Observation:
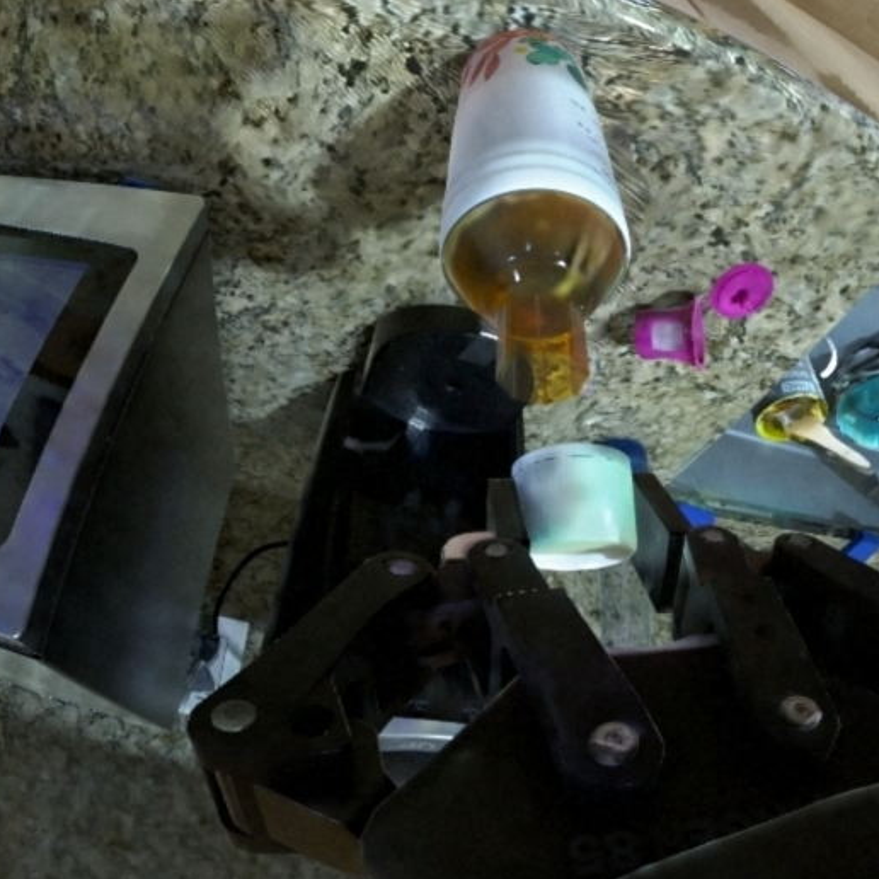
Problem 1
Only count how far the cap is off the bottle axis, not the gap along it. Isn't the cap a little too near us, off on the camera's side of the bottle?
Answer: No
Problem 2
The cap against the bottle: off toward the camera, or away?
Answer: away
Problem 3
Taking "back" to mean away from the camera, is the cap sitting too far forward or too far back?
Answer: too far back
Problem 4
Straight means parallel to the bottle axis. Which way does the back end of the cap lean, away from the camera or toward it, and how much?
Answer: Away from the camera, 7.8 degrees.
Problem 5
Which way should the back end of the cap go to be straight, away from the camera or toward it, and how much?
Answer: Toward the camera, 7.8 degrees.
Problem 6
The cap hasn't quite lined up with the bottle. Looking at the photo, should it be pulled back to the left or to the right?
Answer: It should be pulled back to the left.
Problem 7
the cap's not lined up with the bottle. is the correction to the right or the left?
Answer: to the left
